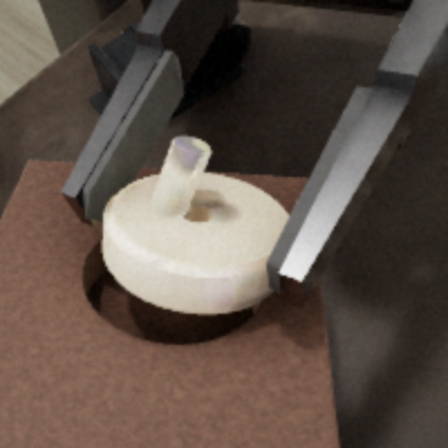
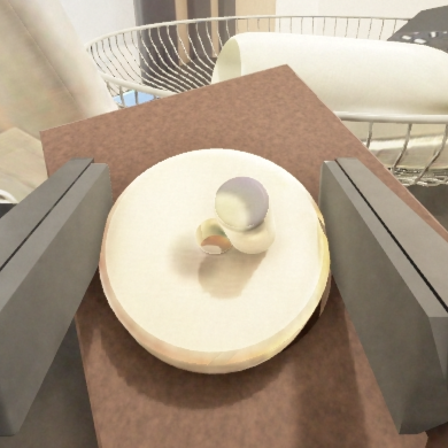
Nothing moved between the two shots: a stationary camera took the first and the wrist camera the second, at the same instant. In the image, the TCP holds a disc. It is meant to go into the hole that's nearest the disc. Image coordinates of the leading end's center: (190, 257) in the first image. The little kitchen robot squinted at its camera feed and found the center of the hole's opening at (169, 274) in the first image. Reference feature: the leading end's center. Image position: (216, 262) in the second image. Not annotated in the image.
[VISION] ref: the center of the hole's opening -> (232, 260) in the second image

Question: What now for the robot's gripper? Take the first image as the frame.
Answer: Tilt the disc's tail end 6.5° towards the camera, pivoting on its leading end. Shift the disc 0.44 cm left and 0.15 cm towards the camera. Then push it straight in.
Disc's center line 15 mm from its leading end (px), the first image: (198, 203)
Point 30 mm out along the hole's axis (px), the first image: (177, 173)
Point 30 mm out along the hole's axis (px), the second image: (232, 167)
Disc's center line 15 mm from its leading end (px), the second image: (214, 228)
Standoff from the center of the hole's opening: 0.52 cm
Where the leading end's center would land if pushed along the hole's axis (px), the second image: (217, 274)
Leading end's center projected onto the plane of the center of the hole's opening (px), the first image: (188, 272)
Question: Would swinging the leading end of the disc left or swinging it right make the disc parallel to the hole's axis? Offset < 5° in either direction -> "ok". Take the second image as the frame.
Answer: ok
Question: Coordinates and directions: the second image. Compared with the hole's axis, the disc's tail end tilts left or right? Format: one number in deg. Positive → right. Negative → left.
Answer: 1.0
